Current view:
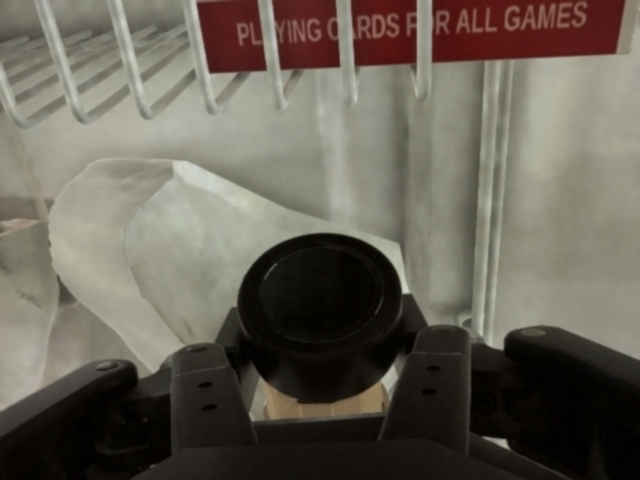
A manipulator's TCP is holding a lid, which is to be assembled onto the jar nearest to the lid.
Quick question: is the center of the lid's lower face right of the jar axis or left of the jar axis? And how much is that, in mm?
Right, 2 mm
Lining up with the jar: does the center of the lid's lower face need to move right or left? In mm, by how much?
Left, 2 mm
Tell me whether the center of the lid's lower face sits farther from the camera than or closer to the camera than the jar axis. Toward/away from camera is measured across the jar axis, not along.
Closer
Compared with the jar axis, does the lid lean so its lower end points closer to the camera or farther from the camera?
Farther
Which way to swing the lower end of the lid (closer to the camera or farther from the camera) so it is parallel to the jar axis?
Closer
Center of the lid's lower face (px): [324, 333]
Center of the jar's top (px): [321, 363]
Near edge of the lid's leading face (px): [332, 402]
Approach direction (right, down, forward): [0.09, 0.88, 0.47]
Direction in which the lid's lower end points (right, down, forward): [0.08, 0.71, 0.70]
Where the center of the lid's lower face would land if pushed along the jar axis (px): [328, 379]
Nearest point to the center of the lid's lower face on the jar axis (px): [316, 319]
